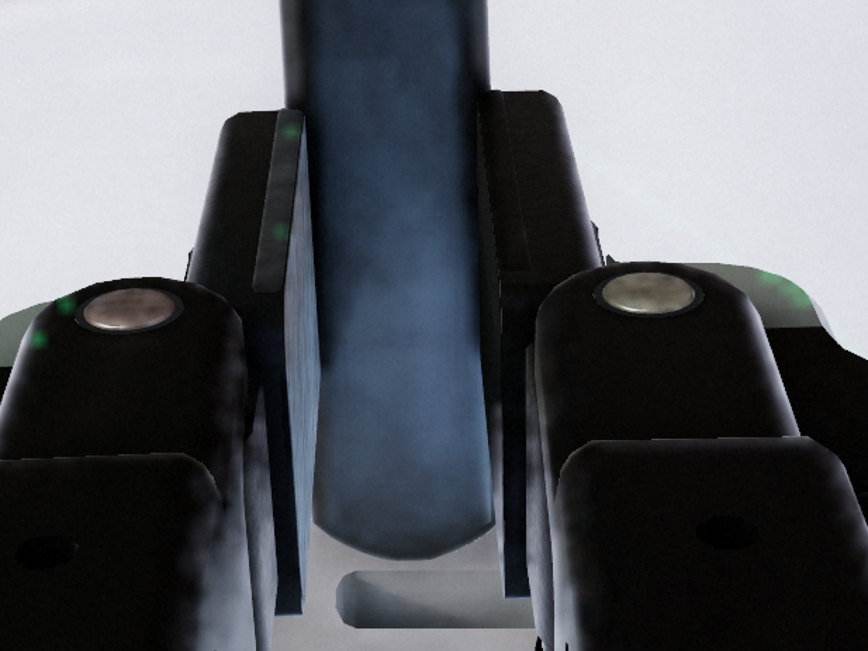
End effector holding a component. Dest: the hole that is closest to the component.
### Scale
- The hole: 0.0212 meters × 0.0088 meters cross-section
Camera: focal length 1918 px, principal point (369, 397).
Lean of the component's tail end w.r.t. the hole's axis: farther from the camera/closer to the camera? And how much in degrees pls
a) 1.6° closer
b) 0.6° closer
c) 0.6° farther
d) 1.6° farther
a

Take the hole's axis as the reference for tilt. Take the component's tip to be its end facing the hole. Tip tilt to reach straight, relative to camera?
1.6° toward the camera.

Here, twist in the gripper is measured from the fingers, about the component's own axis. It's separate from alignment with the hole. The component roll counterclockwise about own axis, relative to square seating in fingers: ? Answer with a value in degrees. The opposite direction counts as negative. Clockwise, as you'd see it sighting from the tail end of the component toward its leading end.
-2.1

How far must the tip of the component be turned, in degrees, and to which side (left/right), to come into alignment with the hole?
3.0 degrees, left

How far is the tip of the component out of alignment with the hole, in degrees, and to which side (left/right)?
3.0 degrees, right

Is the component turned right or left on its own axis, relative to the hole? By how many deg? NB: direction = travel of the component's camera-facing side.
left, 3.4°

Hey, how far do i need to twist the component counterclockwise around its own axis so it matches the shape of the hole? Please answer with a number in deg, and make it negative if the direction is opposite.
+3.4

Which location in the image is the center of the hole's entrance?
(461, 598)

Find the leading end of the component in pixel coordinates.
(408, 556)

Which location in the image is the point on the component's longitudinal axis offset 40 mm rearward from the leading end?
(389, 103)

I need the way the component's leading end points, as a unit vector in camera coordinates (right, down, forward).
[0.05, 0.87, 0.48]

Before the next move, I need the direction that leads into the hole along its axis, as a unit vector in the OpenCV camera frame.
[-0.01, 0.89, 0.46]

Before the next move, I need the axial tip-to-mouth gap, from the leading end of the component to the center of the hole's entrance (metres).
0.004 m

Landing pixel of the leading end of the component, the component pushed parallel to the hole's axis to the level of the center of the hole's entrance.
(408, 595)

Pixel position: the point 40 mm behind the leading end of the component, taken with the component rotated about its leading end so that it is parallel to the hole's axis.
(418, 98)
